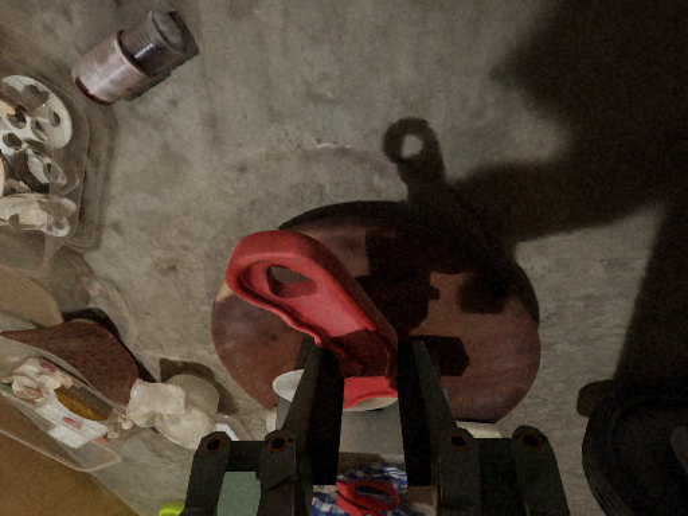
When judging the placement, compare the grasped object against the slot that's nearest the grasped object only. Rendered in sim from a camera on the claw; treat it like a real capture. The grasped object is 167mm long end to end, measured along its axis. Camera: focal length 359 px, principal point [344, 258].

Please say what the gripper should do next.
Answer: Swing the grasped object's tail end 15 degrees toward the bottom of the picture, pivoting on its leading end. Move the grasped object 1.2 mm left and 1.6 mm toward the top of the picture. Then push it straight in.
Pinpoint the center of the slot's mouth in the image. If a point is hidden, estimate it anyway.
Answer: [339, 407]
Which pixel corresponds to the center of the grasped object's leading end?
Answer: [340, 410]
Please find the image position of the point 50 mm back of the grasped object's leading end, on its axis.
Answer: [332, 384]
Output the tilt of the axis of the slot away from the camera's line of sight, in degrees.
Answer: 5 degrees
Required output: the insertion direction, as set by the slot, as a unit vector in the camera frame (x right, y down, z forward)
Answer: [0.08, 0.39, 0.92]
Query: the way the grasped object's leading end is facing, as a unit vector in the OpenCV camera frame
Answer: [0.08, 0.61, 0.79]
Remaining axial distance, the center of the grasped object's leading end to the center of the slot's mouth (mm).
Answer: Hard to tell from nearly end-on: probably 0 to 16 mm. A look from the side would settle it.
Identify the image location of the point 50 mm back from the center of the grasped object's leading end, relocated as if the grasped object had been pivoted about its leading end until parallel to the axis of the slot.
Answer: [332, 410]
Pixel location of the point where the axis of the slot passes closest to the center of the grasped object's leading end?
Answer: [338, 407]
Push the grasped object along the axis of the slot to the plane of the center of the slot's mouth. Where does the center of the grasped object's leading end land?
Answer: [341, 410]
